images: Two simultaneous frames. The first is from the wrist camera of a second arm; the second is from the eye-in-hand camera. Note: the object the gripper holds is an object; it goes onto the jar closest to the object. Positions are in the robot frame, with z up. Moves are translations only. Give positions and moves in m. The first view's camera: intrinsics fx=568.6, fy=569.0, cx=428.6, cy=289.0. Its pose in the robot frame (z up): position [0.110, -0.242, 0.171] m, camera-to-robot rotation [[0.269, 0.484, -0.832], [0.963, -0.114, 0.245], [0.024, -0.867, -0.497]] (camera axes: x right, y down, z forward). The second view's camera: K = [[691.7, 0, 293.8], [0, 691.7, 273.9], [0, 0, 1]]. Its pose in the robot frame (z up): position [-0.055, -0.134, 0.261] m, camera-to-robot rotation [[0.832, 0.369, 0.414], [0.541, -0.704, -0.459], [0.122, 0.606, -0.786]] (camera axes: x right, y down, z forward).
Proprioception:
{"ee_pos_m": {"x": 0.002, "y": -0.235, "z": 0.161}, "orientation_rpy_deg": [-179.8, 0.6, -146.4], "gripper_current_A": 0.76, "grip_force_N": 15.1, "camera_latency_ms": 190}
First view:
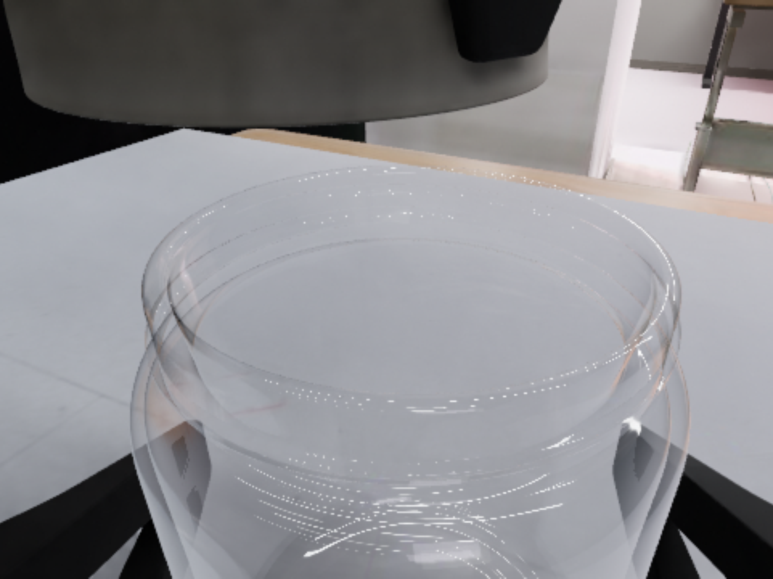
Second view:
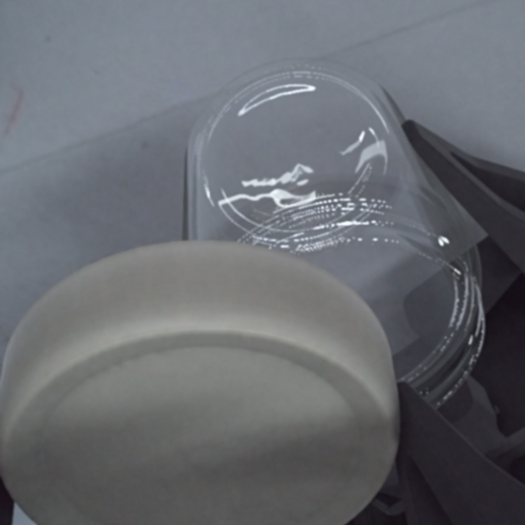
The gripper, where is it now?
{"x": 0.002, "y": -0.235, "z": 0.161}
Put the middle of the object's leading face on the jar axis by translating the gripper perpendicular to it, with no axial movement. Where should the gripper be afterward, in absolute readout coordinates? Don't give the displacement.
{"x": 0.037, "y": -0.224, "z": 0.161}
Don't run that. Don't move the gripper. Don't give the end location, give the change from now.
{"x": 0.000, "y": 0.000, "z": 0.000}
